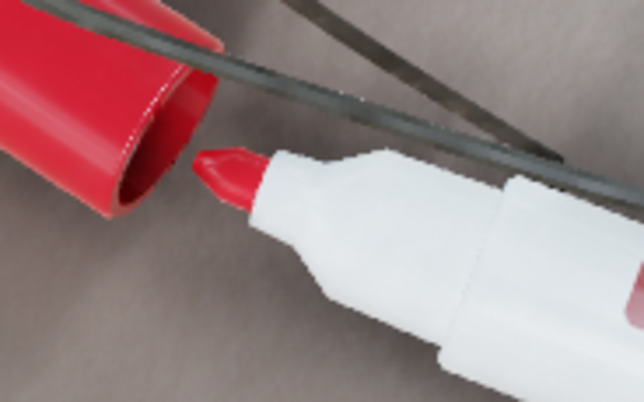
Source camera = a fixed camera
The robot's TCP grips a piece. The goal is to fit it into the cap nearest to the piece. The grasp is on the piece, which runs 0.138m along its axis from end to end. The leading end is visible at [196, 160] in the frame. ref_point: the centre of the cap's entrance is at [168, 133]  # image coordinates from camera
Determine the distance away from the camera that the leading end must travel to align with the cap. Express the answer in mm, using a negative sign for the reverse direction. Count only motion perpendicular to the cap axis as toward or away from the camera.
-2

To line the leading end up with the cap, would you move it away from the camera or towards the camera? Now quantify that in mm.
Towards, 2 mm

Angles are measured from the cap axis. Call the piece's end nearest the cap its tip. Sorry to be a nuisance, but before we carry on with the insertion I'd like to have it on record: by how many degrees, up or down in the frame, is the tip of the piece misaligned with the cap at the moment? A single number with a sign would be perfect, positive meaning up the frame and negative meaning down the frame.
-12°

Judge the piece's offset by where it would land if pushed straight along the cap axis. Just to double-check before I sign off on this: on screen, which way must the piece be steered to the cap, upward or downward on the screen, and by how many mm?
Upward, 1 mm

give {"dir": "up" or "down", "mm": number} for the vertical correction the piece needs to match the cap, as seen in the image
{"dir": "up", "mm": 1}

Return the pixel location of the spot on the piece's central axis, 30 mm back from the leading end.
[543, 297]

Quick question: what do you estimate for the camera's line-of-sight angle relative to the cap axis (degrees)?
77°

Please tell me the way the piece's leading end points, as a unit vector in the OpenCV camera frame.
[-0.93, -0.37, 0.03]

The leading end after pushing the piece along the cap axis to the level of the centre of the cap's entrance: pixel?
[168, 142]
